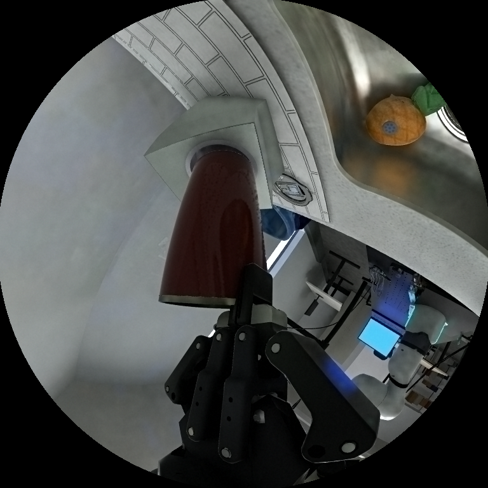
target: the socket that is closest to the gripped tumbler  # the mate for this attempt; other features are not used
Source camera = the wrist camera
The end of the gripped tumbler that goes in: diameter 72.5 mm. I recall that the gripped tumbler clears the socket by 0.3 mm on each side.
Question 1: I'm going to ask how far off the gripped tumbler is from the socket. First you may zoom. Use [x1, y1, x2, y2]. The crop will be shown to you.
[60, 70, 350, 360]
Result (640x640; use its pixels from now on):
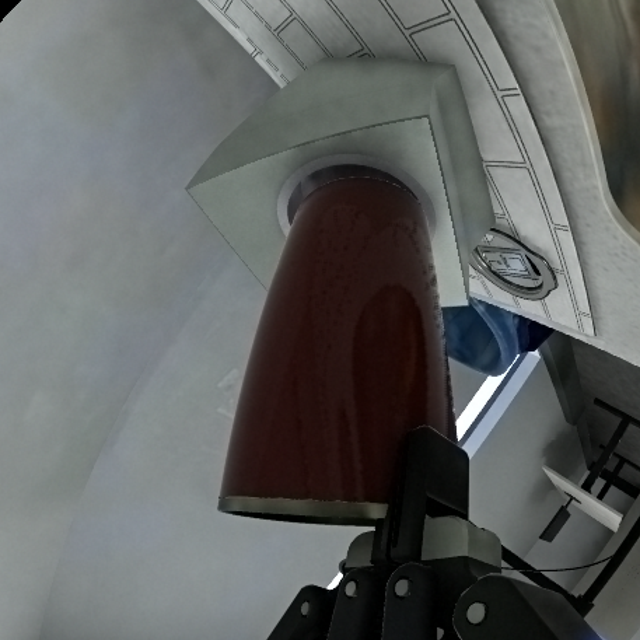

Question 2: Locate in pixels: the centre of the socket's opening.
(354, 222)

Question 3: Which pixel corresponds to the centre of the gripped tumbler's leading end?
(361, 227)

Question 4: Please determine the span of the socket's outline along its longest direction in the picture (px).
139 px

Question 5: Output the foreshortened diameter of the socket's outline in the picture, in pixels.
102 px

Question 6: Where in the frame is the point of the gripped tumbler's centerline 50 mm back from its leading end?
(353, 305)

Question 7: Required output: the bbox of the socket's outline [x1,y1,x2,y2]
[287, 164, 424, 268]

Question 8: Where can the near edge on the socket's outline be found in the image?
(369, 166)

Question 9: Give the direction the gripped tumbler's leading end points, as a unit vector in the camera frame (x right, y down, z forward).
[0.00, -0.92, 0.40]

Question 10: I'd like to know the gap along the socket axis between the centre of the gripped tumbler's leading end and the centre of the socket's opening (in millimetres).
3 mm

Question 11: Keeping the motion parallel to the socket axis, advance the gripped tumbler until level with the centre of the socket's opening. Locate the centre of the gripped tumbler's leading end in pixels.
(362, 224)

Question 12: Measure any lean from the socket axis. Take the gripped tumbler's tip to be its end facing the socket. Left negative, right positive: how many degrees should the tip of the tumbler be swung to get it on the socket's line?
5.2°

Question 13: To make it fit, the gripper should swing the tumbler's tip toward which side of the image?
Right

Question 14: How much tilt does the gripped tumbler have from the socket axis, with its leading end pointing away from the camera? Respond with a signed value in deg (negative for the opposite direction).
-0.3
